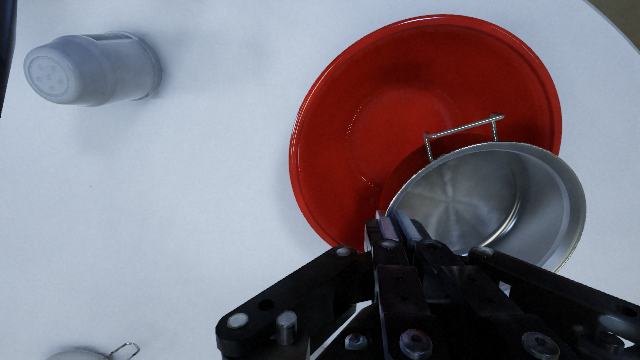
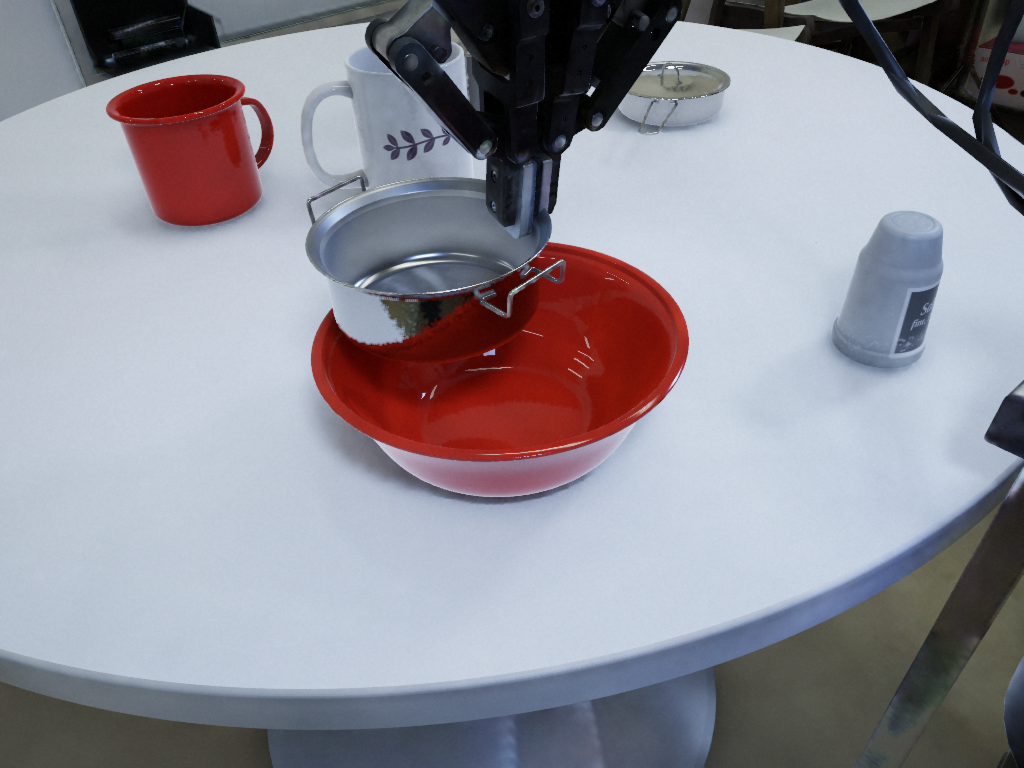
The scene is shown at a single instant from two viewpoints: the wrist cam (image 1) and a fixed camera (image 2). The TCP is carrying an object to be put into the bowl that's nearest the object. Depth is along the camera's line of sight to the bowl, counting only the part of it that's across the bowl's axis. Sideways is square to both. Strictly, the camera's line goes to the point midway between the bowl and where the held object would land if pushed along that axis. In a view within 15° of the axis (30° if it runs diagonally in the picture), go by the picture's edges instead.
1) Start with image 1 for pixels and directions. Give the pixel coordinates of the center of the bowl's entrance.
(422, 166)

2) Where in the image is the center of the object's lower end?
(450, 201)

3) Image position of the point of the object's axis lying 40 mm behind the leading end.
(479, 238)

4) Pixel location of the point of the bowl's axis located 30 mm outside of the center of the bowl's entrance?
(439, 187)

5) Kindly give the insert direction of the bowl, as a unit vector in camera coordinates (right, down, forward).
[0.00, -0.41, 0.91]

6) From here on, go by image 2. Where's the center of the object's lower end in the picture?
(438, 308)

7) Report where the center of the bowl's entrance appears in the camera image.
(498, 329)

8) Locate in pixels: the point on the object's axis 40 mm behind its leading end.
(429, 227)

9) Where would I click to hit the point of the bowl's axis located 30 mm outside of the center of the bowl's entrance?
(494, 269)

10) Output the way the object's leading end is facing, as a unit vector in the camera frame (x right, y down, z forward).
[0.04, 0.78, 0.62]

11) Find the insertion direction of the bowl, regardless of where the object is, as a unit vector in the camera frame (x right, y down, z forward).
[0.05, 0.78, 0.63]

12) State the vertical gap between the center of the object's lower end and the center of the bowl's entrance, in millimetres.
6 mm

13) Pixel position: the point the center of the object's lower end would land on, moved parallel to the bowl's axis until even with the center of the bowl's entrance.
(440, 320)

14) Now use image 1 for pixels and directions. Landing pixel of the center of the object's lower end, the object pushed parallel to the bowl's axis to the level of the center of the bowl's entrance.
(446, 196)

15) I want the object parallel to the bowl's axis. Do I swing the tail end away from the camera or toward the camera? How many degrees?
away, 0.2°

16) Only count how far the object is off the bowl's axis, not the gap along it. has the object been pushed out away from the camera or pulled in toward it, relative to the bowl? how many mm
pushed out away from the camera, 28 mm

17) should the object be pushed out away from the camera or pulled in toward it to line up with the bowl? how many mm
pulled in toward the camera, 28 mm
